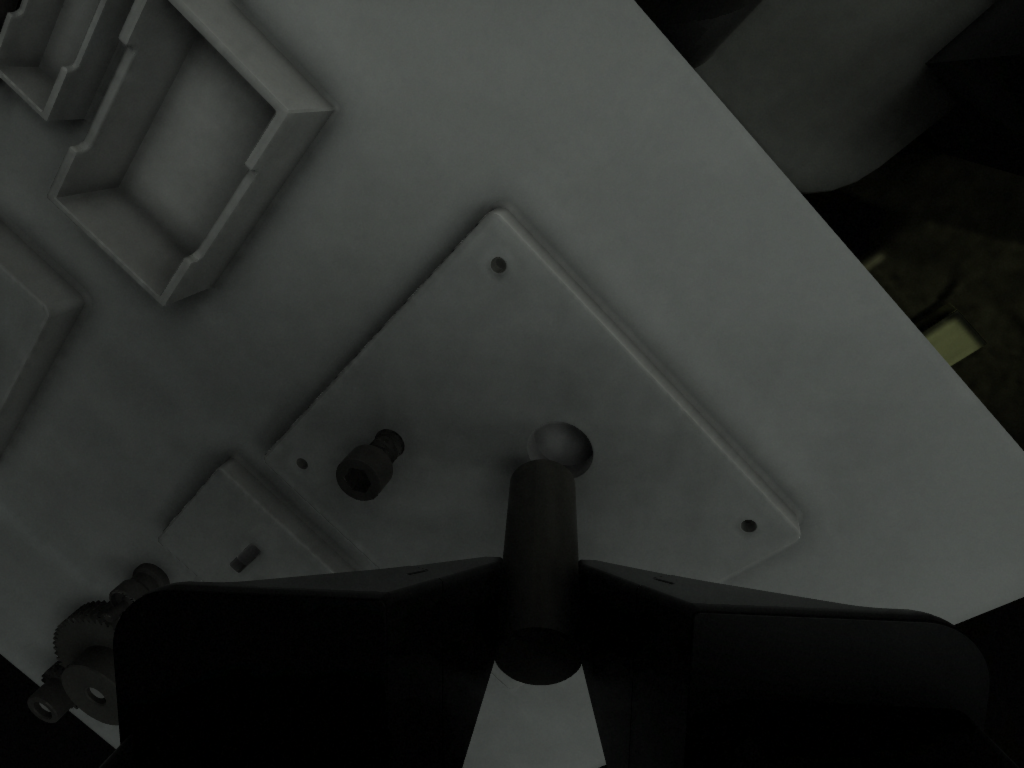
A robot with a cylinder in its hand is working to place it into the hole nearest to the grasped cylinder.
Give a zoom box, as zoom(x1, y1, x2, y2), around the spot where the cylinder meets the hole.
zoom(360, 390, 700, 730)
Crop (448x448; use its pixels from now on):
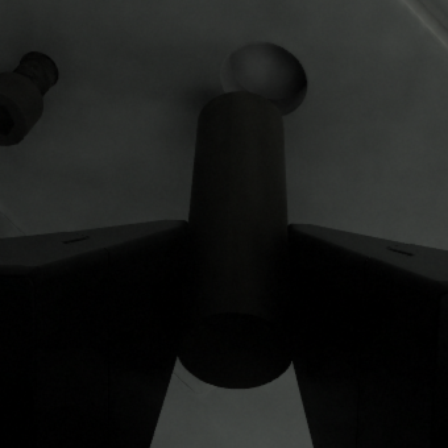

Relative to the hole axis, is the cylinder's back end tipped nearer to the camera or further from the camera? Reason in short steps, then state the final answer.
If it were straight, the cylinder would be seen about 36° from end-on
It's seen about 39° from end-on
Its back end leans 39 - 36 = 3° further from the camera, so its leading end points nearer to the camera
Final answer: Further

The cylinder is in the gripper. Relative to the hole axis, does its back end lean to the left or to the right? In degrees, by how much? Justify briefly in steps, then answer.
Leading end at [240, 124]
30 mm back along its center line: [237, 247]
If it were straight, that would be at [198, 229]
The difference has a component of 43.4 px to the right
At about 6.44 px/mm, that's 43.4 / 6.44 = 6.7 mm
Its back end leans asin(6.7 / 30) = 13° that way, so its leading end points to the left
Final answer: Right, 13°

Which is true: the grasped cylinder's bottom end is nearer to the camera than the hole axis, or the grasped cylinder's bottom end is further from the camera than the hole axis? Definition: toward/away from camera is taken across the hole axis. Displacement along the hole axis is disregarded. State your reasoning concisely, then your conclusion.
Leading end at [240, 124], hole at [263, 81]
Gap along the axis ≈ 12.1 mm
Pushed straight in, it lands at [253, 90]
Its miss has a component of 12.7 px further from the camera
Scale that way ≈ 4.22 px/mm
Offset = 12.7 / 4.22 = 3.0 mm
Final answer: Further

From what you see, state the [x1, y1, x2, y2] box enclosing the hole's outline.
[221, 42, 306, 118]

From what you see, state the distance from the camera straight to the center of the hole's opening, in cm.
16.8 cm

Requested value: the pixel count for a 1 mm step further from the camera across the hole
4.3

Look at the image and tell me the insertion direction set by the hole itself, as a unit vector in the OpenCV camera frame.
[0.26, -0.41, 0.87]
